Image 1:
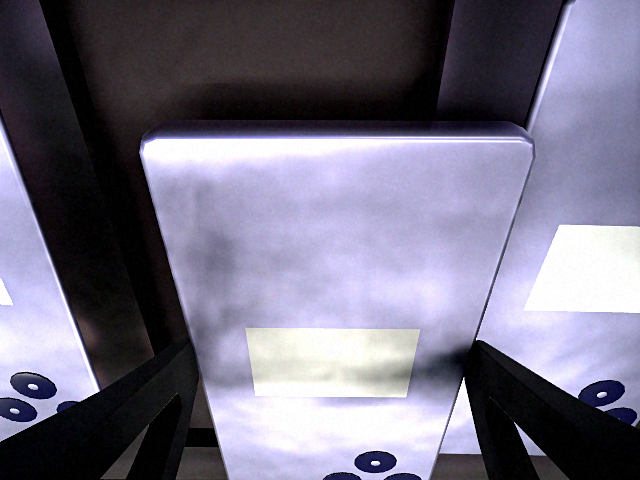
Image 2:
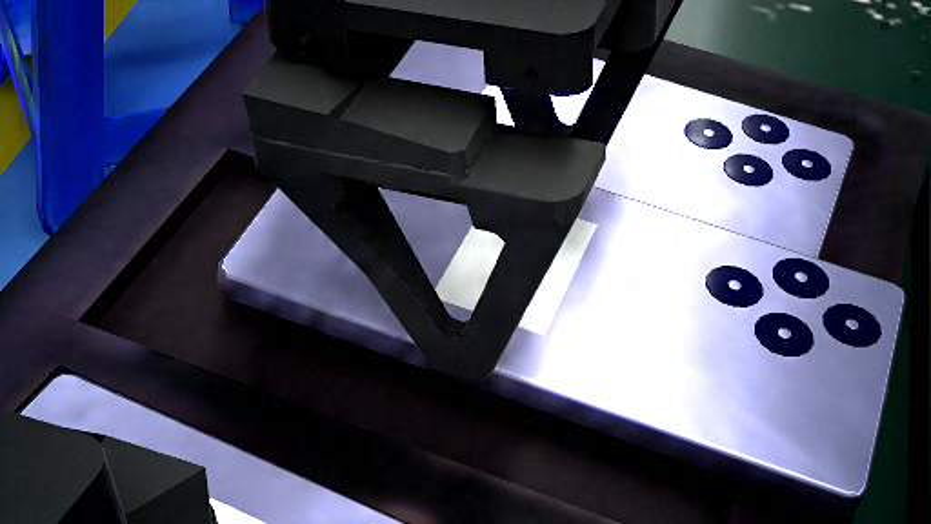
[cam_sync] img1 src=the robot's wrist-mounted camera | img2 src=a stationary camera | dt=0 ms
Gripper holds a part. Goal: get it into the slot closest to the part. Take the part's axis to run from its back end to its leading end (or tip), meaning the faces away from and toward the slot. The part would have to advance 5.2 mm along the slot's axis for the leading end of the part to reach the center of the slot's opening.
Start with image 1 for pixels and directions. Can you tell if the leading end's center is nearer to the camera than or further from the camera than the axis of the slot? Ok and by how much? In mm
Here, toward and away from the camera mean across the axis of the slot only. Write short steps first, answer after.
Image 1: leading end at [330, 371], slot at [269, 297]
Image 2: leading end at [566, 302], slot at [442, 328]
Let g be the gap along the axis, d the offset away from image 1's camera, and s the offset to the right in image 1
s ≈ 19.3 mm
In image 1 it looks 20.0 mm out along the axis: 0.69 g + 0.72 d - 0.08 s = 20.0
In image 2 it looks 10.4 mm out along the axis: 0.7 g - 0.24 d + 0.67 s = 10.4
Solving: g = 5.0 mm, d = 25.1 mm
Answer: further, 25.1 mm
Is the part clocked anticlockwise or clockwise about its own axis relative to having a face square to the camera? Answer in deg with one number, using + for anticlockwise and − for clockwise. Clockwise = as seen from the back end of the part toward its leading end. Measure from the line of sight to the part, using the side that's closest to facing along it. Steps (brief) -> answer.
Across its leading end, its midline runs from [209, 370] to [452, 372]
Square to the camera, that would run from [209, 372] to [452, 371]
So it's rolled about 1° clockwise
Answer: -1
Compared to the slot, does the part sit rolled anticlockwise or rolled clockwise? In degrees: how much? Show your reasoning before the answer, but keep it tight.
Across its leading end, its midline runs from [209, 370] to [452, 372]
Matched to the slot, that would run from [209, 369] to [452, 373]
So it's rolled about 1° anticlockwise
Answer: anticlockwise, 1°
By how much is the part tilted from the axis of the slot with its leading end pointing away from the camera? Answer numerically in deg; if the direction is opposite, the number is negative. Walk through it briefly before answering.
If it were straight, the part would be seen about 53° from end-on
It's seen about 53° from end-on
Its back end leans 53 - 53 = 0°
Answer: 0
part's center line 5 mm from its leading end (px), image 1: [330, 385]
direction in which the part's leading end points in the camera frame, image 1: [0.01, -0.59, 0.81]
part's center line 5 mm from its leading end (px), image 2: [569, 288]
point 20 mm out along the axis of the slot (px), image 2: [449, 270]
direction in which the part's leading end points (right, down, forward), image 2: [-0.11, 0.72, 0.68]
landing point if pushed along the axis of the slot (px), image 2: [563, 316]
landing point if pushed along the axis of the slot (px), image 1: [330, 358]
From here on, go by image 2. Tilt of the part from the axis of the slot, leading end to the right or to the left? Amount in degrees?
left, 1°
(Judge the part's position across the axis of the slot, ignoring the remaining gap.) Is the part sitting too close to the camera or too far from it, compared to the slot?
Too far
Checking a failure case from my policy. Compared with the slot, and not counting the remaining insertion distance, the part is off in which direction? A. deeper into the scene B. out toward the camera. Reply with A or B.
A
